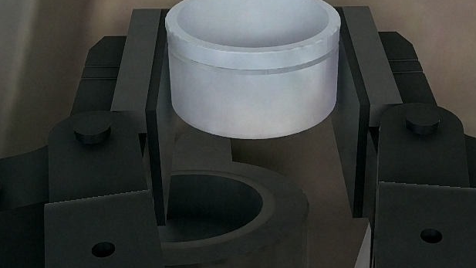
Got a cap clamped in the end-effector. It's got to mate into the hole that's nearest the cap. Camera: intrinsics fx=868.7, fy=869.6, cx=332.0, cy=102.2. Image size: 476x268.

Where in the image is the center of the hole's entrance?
(181, 205)
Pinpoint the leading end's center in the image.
(254, 101)
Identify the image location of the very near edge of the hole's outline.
(179, 242)
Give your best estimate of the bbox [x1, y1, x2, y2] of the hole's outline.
[97, 174, 263, 242]
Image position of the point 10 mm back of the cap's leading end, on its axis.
(253, 51)
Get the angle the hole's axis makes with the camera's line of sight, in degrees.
66 degrees
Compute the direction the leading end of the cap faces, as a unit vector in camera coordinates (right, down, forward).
[-0.03, 0.89, 0.46]
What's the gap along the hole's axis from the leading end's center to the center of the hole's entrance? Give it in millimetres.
21.6 mm
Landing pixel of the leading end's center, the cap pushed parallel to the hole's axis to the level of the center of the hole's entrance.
(256, 208)
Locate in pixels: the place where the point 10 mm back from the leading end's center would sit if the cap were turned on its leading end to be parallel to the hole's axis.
(253, 48)
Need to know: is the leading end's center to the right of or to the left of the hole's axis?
Right
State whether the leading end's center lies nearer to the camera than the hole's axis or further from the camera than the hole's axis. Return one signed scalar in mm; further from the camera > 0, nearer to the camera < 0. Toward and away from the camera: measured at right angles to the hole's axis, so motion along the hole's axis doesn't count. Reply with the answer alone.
-3.4
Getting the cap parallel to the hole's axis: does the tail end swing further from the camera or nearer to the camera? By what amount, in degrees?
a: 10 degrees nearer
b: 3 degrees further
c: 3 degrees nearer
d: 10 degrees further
d
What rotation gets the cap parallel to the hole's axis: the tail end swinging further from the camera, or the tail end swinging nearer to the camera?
Further
